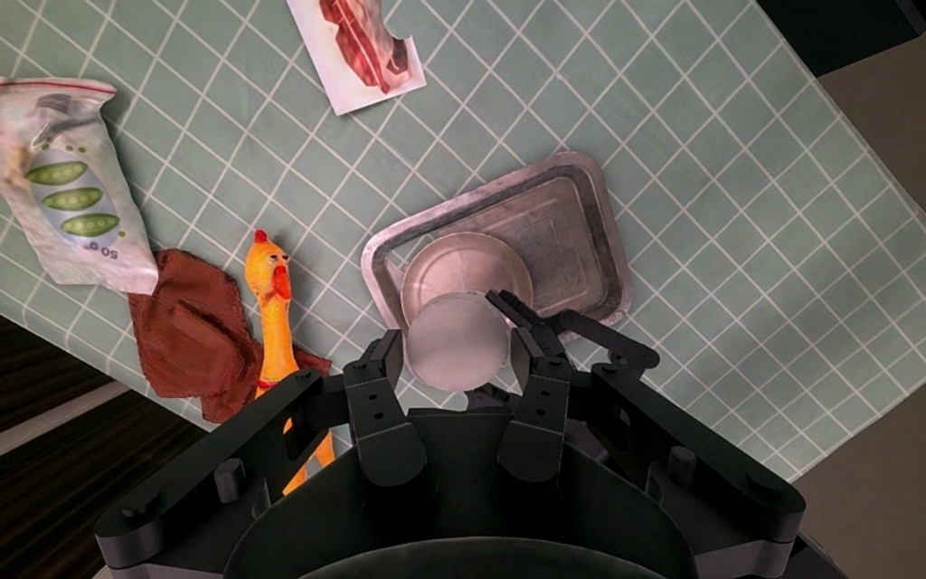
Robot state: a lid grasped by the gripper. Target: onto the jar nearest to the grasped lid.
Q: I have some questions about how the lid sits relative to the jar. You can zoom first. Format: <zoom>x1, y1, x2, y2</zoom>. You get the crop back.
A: <zoom>370, 240, 550, 420</zoom>
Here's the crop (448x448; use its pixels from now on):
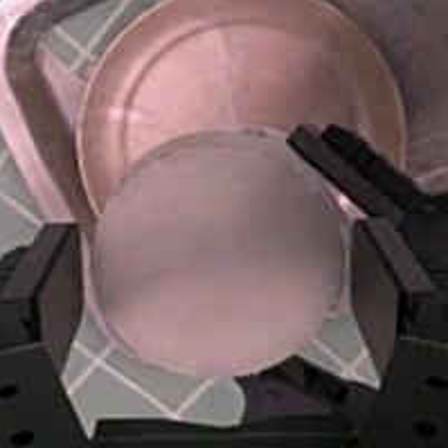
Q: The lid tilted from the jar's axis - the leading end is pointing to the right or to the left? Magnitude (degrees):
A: Left, 1 degree
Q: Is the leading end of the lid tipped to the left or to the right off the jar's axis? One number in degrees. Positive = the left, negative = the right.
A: 1
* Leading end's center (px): (224, 249)
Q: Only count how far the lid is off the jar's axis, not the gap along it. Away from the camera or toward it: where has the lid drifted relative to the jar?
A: Toward it
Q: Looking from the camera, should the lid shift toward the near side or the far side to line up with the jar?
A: Far side
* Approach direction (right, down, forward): [-0.01, -0.24, 0.97]
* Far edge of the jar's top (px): (259, 341)
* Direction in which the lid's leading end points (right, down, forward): [-0.03, -0.24, 0.97]
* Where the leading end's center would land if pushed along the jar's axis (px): (224, 223)
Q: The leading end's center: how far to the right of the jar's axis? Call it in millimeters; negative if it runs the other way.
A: -7.0
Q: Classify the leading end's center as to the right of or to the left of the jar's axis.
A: Left
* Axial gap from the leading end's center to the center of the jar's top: 15.6 mm
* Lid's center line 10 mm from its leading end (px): (225, 268)
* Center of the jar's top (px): (255, 258)
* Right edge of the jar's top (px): (347, 253)
